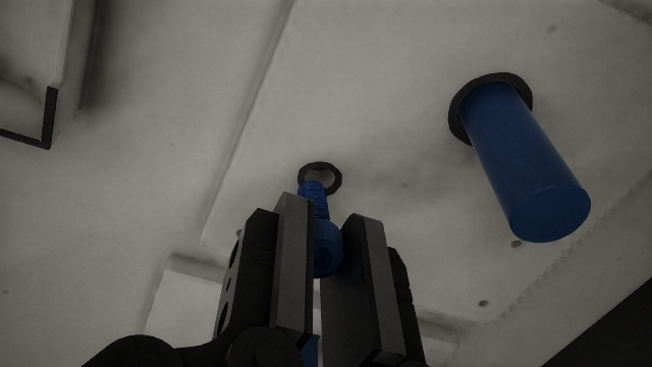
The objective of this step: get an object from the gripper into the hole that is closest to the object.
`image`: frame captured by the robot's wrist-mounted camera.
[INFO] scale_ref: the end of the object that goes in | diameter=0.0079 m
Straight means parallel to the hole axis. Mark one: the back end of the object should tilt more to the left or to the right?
left
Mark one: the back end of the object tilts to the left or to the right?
right
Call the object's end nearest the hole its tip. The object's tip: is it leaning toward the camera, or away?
away
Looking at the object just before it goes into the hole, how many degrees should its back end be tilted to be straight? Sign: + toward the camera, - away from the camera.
-5°
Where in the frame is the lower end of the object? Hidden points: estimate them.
[311, 192]
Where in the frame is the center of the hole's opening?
[319, 179]
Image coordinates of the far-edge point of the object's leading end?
[311, 204]
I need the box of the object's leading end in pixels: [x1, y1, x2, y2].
[297, 180, 325, 204]
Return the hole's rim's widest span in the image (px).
31
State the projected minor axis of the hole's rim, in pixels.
24
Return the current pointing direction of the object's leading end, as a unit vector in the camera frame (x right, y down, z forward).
[-0.08, -0.54, 0.84]
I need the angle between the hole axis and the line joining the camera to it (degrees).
38
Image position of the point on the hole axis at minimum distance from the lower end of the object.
[320, 192]
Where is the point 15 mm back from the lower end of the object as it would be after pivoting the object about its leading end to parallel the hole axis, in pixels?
[311, 230]
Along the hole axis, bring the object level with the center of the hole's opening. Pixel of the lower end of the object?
[311, 179]
